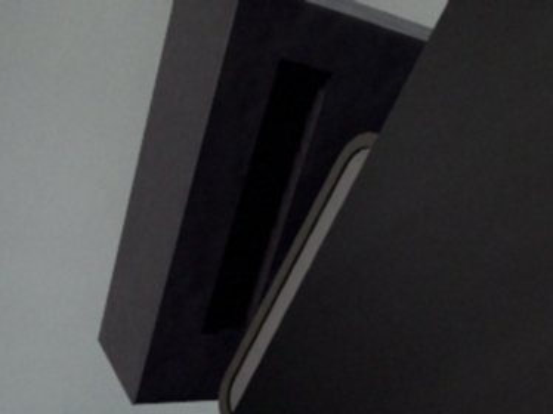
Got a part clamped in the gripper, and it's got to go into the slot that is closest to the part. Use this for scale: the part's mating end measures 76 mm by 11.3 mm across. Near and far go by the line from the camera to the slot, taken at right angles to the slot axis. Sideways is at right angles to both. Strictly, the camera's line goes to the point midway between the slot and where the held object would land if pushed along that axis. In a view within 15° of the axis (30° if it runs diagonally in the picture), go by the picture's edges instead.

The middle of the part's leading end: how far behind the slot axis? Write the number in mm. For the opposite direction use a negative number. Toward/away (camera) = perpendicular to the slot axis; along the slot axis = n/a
-5.5
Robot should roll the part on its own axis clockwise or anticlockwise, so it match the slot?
anticlockwise
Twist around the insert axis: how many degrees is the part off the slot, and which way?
14°, clockwise
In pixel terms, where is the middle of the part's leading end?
(298, 275)
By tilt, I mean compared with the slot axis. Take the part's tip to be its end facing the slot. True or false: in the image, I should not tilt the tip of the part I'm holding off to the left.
True
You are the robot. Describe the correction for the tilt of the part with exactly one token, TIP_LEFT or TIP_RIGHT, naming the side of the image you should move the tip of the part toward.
TIP_RIGHT
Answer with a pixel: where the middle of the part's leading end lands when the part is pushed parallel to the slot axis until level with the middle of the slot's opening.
(238, 208)
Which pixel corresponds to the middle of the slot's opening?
(262, 210)
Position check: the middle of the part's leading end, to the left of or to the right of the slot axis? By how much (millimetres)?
4.4 mm left
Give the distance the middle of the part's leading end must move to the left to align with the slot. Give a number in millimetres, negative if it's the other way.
-4.4
